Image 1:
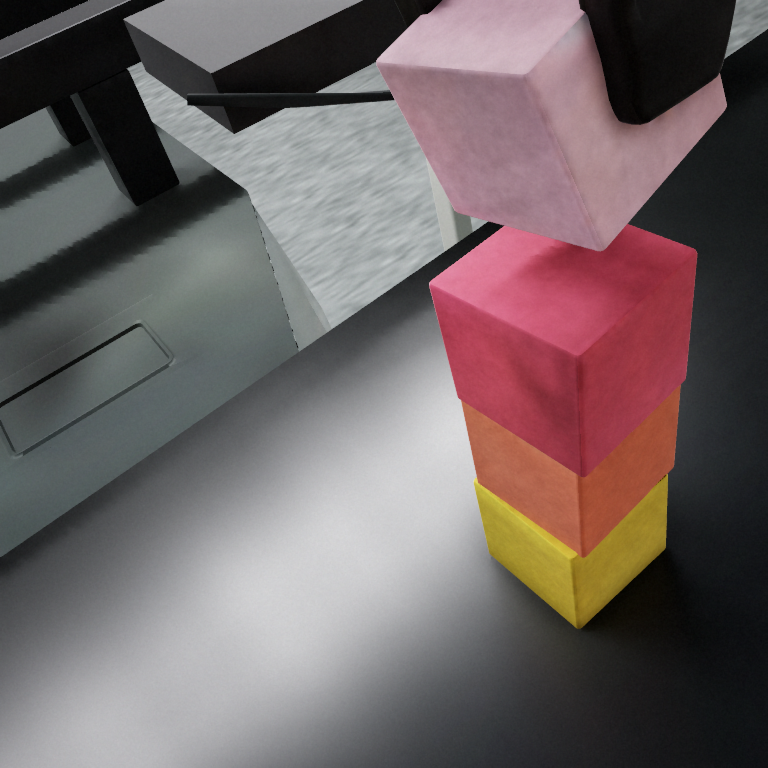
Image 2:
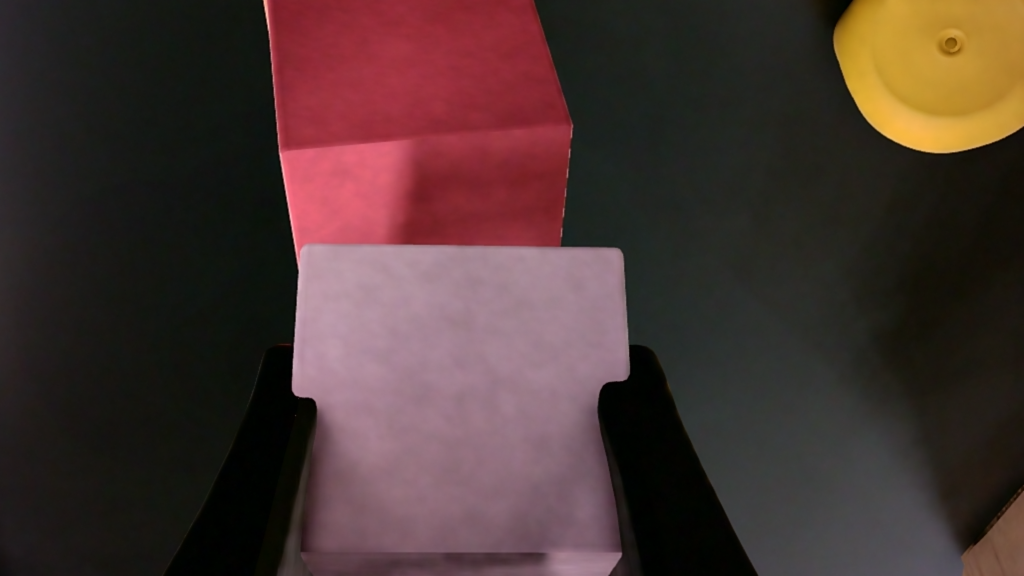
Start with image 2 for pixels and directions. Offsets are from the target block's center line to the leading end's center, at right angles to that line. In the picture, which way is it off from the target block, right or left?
right
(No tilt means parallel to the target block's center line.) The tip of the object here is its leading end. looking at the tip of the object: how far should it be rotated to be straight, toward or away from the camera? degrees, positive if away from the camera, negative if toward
+13°
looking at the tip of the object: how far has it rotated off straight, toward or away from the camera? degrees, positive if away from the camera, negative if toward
-13°
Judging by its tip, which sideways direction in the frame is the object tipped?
Right
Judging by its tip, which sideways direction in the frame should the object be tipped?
Left
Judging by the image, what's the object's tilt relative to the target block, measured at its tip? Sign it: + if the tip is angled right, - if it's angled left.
10°
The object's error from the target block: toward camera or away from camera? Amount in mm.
Toward camera, 6.9 mm.
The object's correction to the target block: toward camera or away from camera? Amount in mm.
Away from camera, 6.9 mm.
